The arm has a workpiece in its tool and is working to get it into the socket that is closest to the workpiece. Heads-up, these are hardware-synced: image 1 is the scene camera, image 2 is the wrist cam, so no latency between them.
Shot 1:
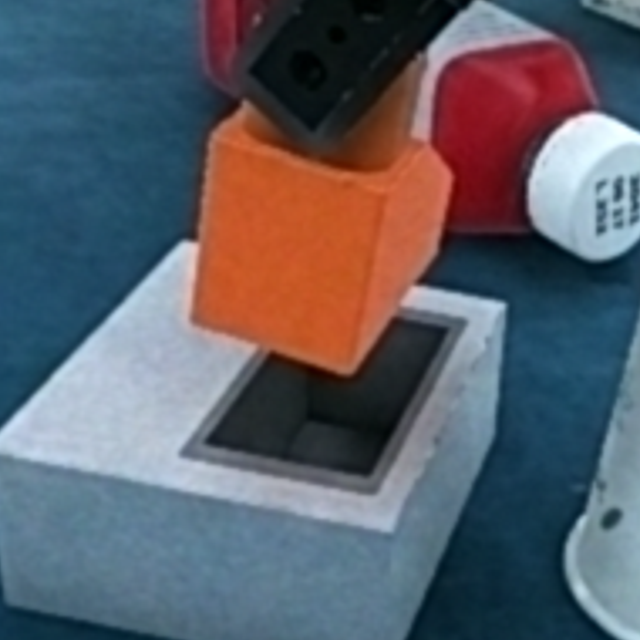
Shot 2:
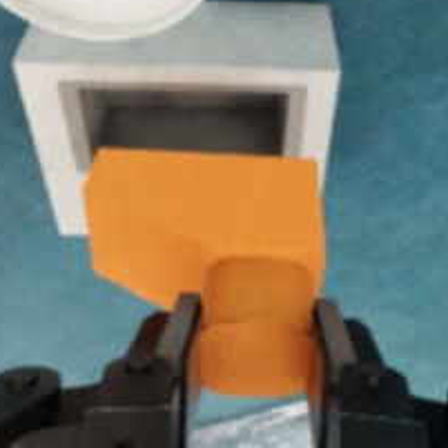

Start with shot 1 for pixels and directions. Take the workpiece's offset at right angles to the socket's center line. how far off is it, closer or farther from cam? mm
closer, 8.1 mm

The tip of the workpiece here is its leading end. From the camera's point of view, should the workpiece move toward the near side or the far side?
Toward the far side.

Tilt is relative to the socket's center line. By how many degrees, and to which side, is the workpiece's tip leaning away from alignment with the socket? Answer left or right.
8 degrees, left

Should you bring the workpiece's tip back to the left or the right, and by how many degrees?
The right, 8°

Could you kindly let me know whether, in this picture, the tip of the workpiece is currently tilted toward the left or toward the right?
The tip is tilted toward the left.

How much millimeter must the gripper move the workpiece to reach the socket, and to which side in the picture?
3.1 mm to the right

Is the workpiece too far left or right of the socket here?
left

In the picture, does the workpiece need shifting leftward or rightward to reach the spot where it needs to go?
It needs shifting rightward.
